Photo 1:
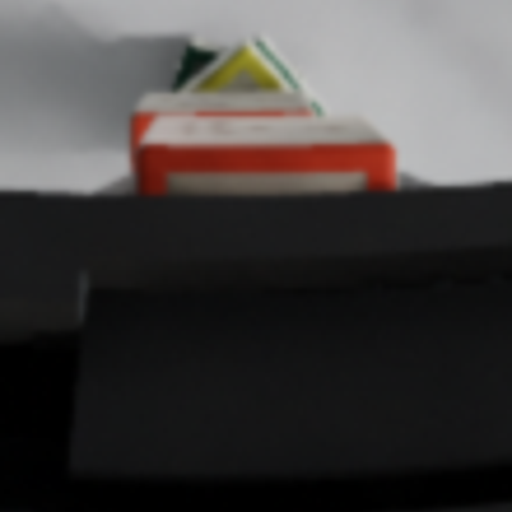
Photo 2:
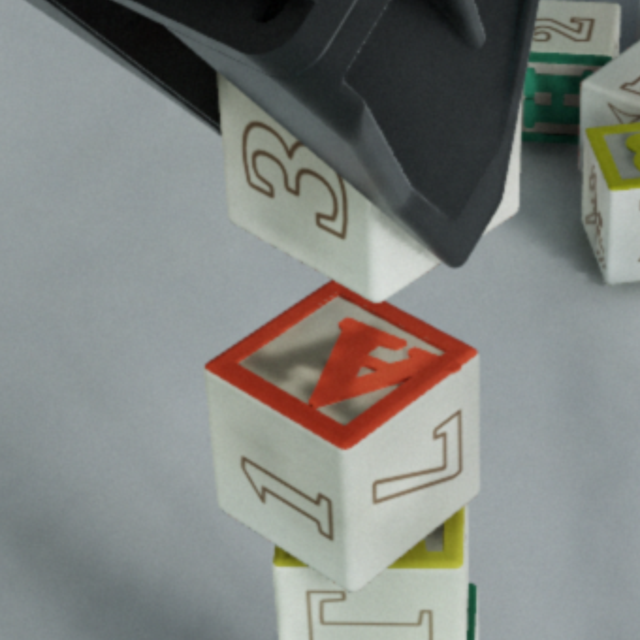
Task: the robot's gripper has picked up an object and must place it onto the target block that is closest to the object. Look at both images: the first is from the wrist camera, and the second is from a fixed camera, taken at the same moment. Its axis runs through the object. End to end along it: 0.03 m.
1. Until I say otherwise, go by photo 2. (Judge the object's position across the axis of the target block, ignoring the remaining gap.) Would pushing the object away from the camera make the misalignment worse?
No
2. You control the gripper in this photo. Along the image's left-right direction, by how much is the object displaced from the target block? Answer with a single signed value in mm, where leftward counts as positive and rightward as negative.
-5.7 mm
